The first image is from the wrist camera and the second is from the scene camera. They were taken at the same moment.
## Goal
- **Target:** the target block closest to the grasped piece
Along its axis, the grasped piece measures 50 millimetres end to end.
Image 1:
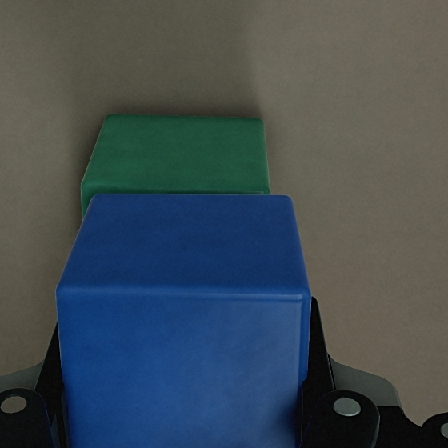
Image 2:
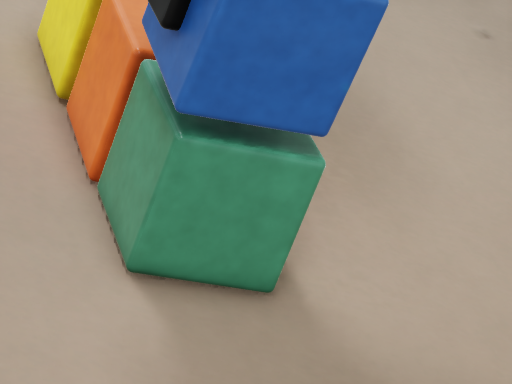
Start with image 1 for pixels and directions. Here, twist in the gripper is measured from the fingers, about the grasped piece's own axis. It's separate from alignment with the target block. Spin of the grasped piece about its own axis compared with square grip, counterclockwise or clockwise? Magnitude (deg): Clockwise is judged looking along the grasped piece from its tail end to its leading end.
1° clockwise

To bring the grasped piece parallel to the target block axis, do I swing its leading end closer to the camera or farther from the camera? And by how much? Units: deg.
5° closer

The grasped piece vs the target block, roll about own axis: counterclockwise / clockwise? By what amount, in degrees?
1° counterclockwise

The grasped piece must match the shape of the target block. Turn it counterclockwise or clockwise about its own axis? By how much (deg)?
1° clockwise

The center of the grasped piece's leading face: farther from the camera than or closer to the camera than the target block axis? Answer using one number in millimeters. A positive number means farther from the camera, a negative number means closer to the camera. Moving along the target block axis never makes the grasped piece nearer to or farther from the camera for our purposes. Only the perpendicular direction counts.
-3
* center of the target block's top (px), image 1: x=173, y=267
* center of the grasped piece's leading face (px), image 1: x=192, y=280
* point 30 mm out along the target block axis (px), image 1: x=165, y=335
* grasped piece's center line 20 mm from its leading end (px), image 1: x=188, y=321
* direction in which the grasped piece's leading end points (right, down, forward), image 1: [0.06, -0.37, 0.93]
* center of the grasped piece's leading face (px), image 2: x=231, y=80
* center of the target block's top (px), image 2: x=234, y=108
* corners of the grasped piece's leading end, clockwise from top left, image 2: x=138, y=22, x=282, y=49, x=327, y=140, x=174, y=114
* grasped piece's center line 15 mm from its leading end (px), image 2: x=249, y=39
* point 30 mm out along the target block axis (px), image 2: x=267, y=22
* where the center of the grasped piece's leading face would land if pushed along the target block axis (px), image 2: x=220, y=109
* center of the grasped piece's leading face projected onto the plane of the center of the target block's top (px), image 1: x=193, y=259

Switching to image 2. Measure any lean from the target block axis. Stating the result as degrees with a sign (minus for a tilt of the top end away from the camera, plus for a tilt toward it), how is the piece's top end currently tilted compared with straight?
+5°

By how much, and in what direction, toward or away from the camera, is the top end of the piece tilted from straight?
5° toward the camera

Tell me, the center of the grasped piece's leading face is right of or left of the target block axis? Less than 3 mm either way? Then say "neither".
left

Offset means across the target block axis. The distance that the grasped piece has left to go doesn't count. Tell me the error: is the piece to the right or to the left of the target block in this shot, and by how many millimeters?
To the left, 4 millimeters
